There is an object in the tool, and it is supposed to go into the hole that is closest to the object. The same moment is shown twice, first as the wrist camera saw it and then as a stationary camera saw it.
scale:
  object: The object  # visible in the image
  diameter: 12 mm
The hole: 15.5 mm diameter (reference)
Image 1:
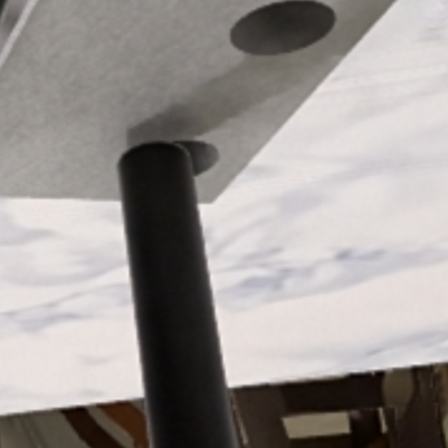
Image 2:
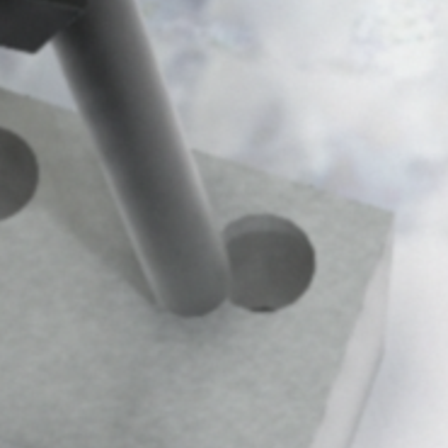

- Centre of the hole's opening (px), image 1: (173, 161)
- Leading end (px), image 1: (153, 160)
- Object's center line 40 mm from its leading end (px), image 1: (185, 392)
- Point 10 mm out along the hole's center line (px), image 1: (184, 215)
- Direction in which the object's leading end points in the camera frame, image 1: [-0.02, -0.76, 0.65]
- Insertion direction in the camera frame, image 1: [-0.08, -0.83, 0.55]
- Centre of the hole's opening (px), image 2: (262, 262)
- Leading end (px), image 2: (192, 280)
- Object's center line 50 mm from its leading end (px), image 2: (145, 156)
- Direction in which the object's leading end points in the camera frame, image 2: [0.12, 0.33, 0.94]
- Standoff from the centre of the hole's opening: 4 mm
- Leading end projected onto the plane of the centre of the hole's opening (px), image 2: (192, 291)
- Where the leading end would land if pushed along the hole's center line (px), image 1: (148, 137)
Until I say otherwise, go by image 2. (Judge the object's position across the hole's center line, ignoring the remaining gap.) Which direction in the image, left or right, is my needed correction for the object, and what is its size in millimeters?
Right, 10 mm
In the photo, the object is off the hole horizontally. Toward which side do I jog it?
The right side
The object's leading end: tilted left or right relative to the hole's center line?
Right
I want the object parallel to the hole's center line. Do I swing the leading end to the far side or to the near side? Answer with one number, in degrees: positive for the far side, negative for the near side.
-3.2
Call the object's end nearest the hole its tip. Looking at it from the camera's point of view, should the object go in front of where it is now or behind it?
behind
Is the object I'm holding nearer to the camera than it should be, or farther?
It's nearer than it should be.
